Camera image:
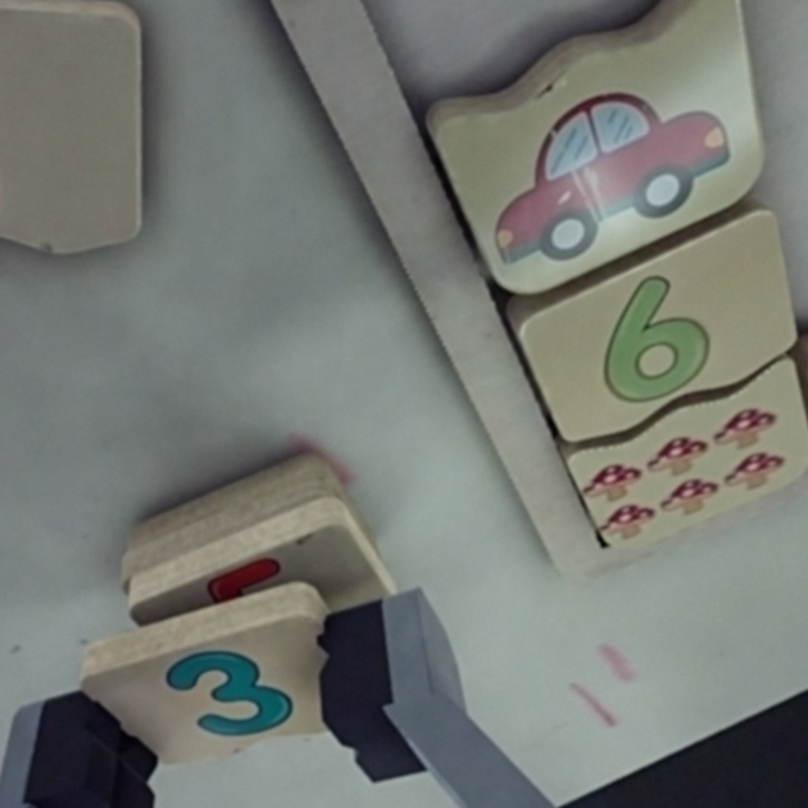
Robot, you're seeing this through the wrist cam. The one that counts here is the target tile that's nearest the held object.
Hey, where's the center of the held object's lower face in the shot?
(233, 665)
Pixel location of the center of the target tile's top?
(271, 618)
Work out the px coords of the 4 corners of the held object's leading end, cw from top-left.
(77, 645), (308, 576), (378, 683), (171, 738)
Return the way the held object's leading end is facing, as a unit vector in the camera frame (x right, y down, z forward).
[-0.04, -0.64, 0.77]
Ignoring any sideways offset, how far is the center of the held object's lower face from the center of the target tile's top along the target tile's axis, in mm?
6 mm
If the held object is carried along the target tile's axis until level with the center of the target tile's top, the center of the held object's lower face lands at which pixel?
(230, 630)
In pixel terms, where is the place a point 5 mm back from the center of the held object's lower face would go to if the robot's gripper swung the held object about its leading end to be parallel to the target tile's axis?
(235, 694)
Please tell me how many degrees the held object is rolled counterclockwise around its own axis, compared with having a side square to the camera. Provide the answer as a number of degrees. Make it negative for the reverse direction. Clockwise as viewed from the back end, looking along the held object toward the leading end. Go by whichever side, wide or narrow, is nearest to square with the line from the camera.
+26
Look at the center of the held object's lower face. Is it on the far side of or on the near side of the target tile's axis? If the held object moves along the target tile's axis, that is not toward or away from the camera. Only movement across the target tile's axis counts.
Far side
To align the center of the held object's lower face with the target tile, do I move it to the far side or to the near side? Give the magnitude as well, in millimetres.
Near side, 2 mm
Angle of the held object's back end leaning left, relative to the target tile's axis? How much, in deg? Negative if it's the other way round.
+5
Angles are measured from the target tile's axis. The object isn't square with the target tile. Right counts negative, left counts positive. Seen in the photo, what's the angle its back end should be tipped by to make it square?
-5°
